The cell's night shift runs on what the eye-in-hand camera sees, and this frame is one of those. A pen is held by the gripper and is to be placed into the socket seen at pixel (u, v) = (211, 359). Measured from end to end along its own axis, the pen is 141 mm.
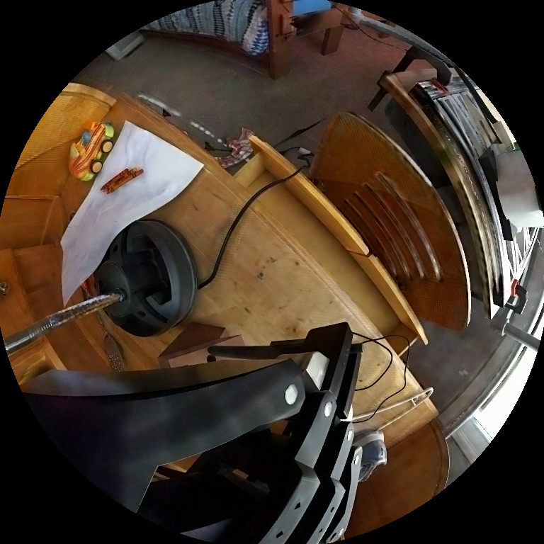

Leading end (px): (208,350)
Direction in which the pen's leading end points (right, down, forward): [-0.73, 0.28, 0.63]
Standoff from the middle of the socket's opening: 2.9 mm
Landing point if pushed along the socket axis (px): (207,350)
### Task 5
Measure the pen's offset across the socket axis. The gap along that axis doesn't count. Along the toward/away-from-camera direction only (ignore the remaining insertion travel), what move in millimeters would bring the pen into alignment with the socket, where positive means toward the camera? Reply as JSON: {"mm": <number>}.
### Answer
{"mm": -4.3}
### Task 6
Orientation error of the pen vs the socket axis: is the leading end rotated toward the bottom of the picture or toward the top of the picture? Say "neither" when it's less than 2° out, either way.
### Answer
Up
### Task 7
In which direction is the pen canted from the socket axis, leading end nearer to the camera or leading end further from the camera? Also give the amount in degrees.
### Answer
Nearer, 2°
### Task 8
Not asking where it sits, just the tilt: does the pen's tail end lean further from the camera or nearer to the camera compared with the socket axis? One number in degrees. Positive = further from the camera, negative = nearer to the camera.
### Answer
2
